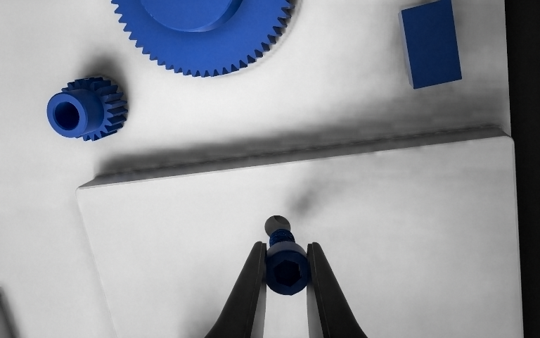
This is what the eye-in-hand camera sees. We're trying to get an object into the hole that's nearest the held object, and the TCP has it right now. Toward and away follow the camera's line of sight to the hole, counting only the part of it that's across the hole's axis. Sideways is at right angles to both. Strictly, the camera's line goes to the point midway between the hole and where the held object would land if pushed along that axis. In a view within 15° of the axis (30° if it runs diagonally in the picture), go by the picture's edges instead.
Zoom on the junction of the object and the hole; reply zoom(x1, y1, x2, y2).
zoom(210, 170, 330, 290)
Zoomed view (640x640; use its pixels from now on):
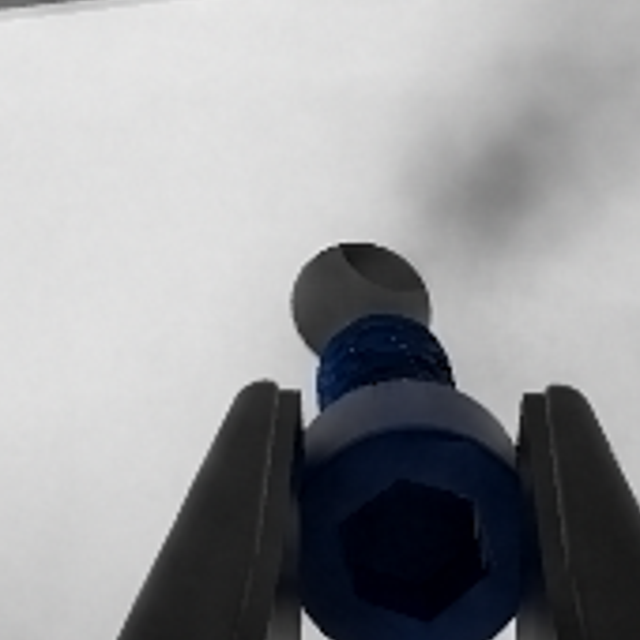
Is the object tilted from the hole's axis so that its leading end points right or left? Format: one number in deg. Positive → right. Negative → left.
-10
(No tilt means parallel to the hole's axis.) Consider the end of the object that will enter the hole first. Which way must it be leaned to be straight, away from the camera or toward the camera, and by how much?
Toward the camera, 12°
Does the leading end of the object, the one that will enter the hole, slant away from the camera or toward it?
away
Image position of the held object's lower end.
(383, 375)
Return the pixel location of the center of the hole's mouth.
(360, 309)
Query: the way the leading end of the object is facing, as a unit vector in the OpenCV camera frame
[-0.03, -0.15, 0.99]
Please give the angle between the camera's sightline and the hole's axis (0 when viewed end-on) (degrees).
26
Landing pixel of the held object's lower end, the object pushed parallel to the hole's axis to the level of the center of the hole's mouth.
(407, 321)
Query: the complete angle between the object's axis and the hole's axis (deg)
15
